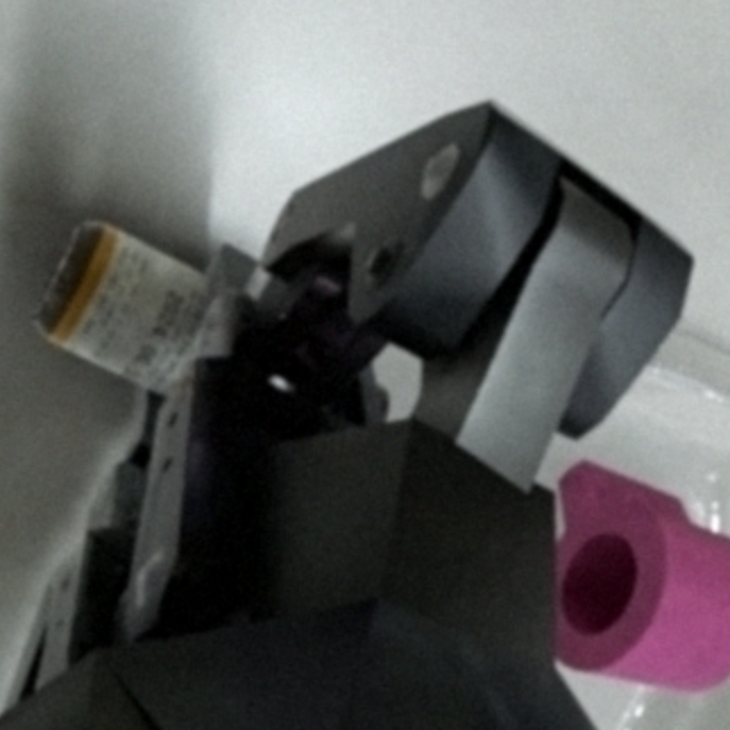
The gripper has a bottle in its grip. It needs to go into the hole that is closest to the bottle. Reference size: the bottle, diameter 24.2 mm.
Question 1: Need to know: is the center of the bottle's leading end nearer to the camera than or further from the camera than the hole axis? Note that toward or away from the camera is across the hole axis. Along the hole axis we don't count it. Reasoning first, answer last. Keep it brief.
Leading end at (363, 424), hole at (597, 583)
Gap along the axis ≈ 69.4 mm
Pushed straight in, it lands at (598, 512)
Its miss has a component of 23.7 px further from the camera
Scale that way ≈ 2.73 px/mm
Offset = 23.7 / 2.73 = 8.7 mm
=> further
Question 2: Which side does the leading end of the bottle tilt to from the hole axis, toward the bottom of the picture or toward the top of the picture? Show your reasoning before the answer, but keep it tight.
Leading end at (363, 424)
50 mm back along its center line: (149, 318)
If it were straight, that would be at (140, 338)
The difference has a component of 21.5 px toward the top of the picture
At about 5.23 px/mm, that's 21.5 / 5.23 = 4.1 mm
Its tail end leans asin(4.1 / 50) = 5° that way, so its leading end points toward the bottom of the picture
=> down
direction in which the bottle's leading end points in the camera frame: [0.85, 0.44, 0.27]
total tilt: 5 degrees
